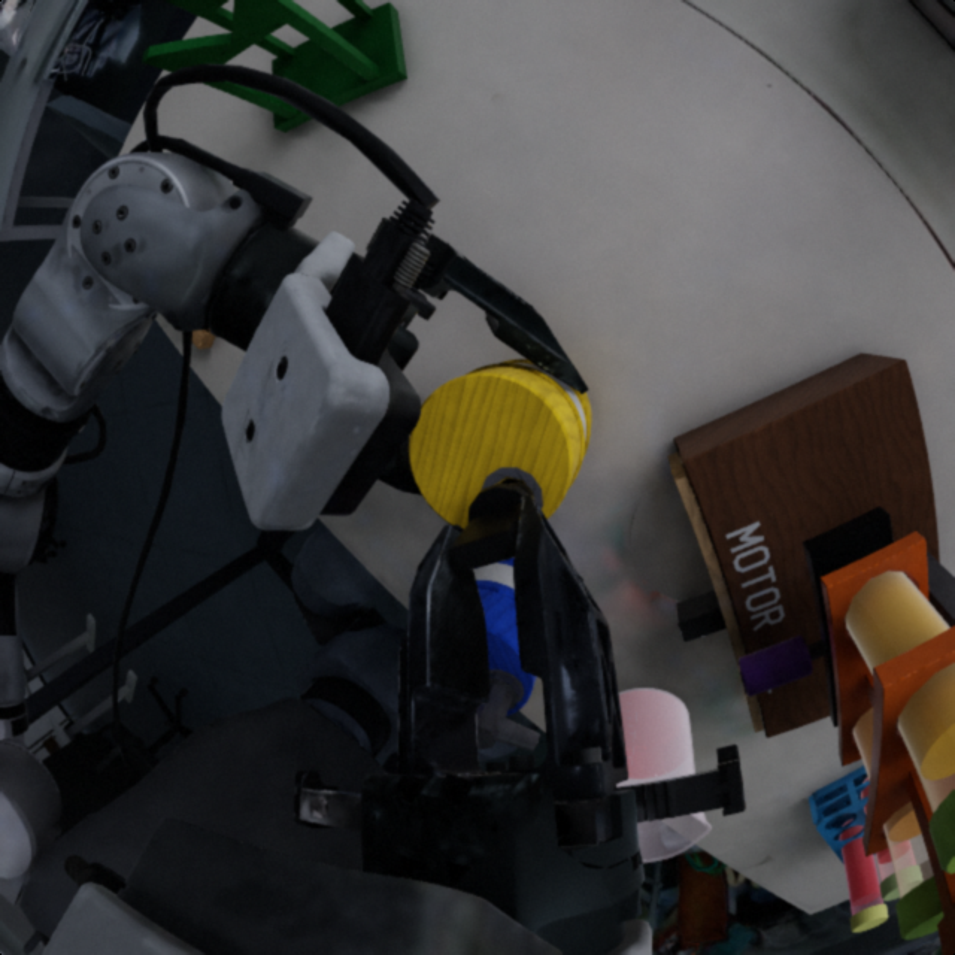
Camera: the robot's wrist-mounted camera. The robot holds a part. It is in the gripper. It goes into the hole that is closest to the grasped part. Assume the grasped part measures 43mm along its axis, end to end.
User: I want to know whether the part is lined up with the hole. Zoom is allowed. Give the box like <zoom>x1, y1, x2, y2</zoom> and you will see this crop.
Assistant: <zoom>460, 410, 610, 560</zoom>
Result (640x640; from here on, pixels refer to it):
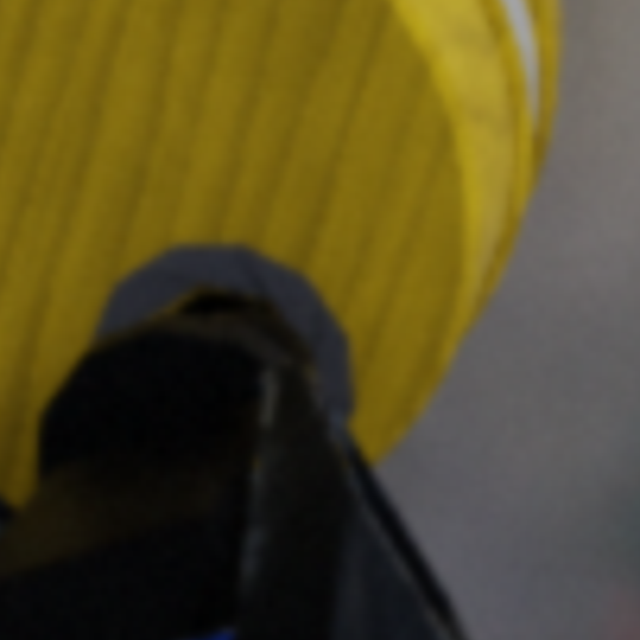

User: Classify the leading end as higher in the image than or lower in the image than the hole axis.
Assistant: higher

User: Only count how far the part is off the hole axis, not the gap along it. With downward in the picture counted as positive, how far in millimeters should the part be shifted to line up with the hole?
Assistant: +1.6 mm

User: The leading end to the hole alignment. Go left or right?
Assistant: left

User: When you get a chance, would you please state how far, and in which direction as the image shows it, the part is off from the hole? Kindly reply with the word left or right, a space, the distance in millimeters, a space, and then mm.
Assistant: right 3.2 mm

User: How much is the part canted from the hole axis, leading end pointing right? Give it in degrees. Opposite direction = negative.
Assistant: 0

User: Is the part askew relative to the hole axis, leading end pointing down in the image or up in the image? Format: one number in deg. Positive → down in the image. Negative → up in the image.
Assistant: -1
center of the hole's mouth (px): (221, 374)
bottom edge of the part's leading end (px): (254, 424)
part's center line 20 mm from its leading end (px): (194, 464)
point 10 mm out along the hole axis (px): (189, 418)
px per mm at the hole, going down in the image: 11.5
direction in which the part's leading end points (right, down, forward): [0.31, -0.32, 0.90]
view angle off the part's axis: 25°
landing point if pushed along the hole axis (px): (260, 359)
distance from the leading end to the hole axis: 3.6 mm
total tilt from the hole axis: 1°
